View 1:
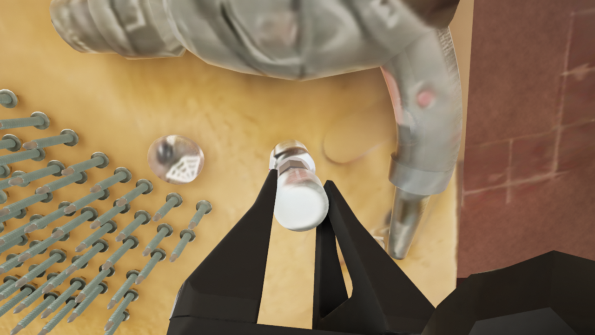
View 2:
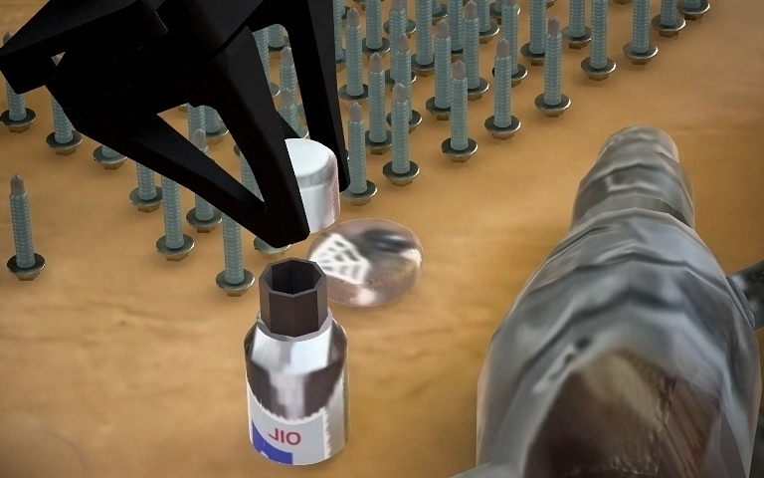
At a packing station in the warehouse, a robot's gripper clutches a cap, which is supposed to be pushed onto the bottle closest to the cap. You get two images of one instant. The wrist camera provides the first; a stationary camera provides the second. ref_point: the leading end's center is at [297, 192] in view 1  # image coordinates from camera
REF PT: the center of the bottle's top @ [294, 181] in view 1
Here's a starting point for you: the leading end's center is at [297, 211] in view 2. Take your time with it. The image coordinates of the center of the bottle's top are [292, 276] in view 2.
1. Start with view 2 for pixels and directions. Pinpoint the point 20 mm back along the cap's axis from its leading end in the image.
[295, 159]
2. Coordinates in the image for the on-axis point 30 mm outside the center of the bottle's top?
[288, 200]
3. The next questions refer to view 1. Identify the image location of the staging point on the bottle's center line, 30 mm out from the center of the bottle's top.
[298, 200]
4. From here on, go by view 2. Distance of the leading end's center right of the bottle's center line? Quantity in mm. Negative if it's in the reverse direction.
2.8
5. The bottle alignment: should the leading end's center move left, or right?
Left
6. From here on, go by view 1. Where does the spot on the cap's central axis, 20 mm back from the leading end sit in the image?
[301, 207]
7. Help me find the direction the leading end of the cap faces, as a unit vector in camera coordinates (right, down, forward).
[-0.08, -0.26, 0.96]
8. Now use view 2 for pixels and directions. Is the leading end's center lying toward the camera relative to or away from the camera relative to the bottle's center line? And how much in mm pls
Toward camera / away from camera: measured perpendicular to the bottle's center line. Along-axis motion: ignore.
Toward, 0.6 mm
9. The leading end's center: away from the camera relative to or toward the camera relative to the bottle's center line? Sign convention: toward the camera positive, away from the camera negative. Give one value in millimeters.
0.6
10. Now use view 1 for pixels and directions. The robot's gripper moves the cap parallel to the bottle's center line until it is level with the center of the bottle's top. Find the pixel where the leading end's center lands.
[294, 177]
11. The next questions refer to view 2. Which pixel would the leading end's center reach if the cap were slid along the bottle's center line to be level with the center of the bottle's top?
[301, 277]
